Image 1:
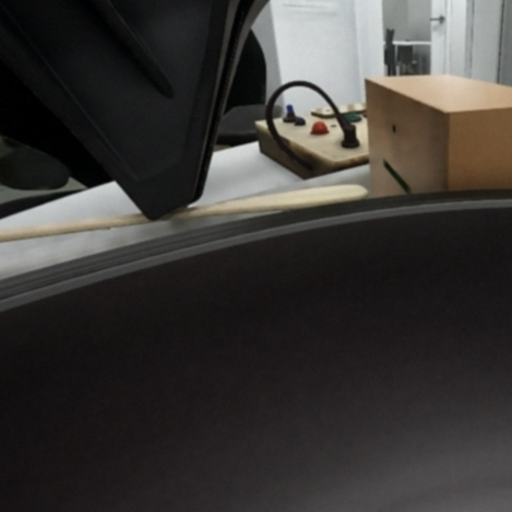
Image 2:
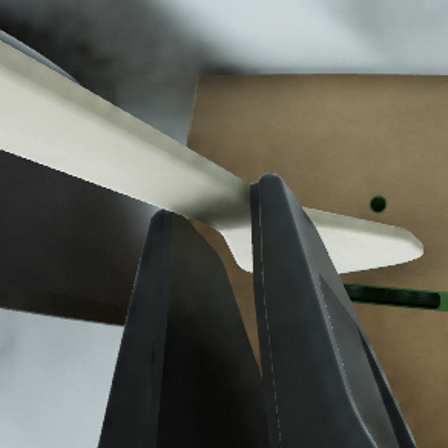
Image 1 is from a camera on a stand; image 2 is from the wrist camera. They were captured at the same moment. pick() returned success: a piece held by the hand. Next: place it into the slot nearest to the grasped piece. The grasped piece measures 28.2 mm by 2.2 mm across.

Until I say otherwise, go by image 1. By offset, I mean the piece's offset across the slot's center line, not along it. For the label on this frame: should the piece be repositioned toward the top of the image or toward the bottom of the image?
Top
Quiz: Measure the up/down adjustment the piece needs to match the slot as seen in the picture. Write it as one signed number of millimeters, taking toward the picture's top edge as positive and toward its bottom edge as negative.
+4.0 mm
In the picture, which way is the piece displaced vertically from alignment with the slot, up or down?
Down
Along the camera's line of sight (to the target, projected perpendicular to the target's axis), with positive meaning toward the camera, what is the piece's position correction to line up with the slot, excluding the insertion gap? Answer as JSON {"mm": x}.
{"mm": 1.4}
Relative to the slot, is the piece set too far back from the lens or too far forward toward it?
Too far back from the lens, 1.4 mm.
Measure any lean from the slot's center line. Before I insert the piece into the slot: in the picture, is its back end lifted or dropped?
Lifted
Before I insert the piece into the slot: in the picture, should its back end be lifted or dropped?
Dropped
